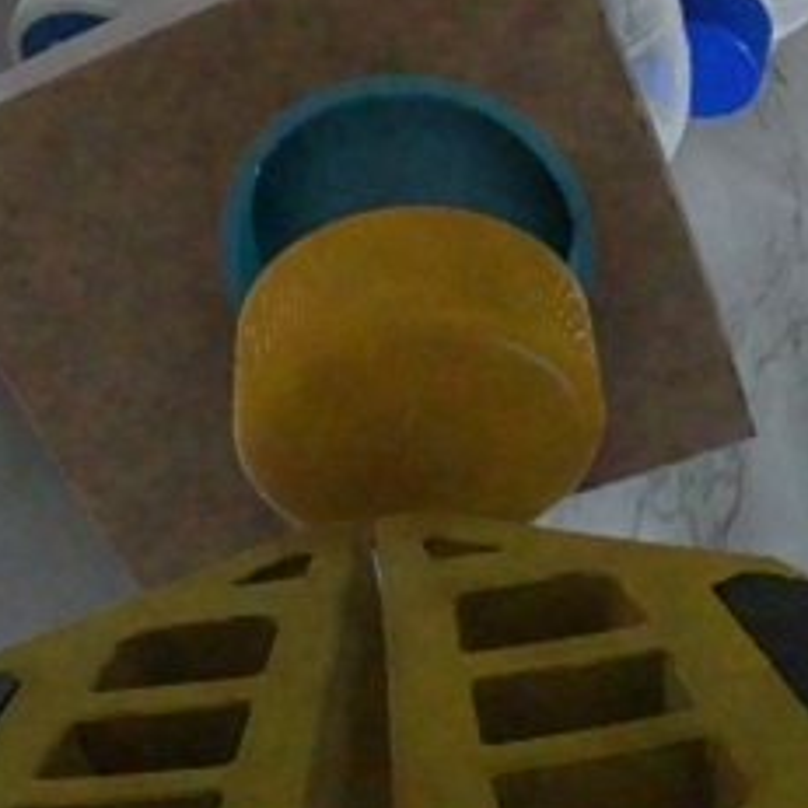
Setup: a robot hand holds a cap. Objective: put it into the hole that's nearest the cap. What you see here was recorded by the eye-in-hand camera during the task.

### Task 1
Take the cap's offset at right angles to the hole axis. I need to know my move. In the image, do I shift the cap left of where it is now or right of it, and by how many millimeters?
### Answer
Left of it, 2 mm
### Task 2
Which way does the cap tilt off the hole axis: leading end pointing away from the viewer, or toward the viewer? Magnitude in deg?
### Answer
13° toward
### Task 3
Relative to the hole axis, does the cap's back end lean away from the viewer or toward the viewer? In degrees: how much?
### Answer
13° away
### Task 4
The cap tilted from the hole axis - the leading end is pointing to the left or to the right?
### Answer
Left
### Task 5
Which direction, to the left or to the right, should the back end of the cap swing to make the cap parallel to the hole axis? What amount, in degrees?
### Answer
10° left
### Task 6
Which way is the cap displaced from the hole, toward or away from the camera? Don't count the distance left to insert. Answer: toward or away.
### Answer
away
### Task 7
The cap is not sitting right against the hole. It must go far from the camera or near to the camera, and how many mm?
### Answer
Near to the camera, by 2 mm.
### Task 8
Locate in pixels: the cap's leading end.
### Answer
(414, 345)
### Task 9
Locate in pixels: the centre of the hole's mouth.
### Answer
(404, 257)
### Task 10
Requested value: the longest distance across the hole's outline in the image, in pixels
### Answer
341
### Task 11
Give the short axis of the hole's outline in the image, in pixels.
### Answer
307
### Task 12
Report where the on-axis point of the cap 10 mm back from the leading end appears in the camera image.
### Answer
(419, 431)
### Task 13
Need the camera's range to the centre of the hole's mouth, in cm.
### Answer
11.7 cm
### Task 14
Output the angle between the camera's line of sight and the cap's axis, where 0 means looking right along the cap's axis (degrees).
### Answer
44
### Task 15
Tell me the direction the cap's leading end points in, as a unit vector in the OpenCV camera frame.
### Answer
[-0.05, -0.63, 0.78]
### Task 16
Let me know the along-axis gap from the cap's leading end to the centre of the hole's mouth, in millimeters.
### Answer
14
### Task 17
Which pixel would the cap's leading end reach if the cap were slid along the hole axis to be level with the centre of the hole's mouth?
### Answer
(426, 276)
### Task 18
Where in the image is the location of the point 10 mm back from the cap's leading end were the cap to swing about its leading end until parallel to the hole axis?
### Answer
(403, 407)
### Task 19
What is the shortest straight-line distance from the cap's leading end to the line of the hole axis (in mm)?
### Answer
3
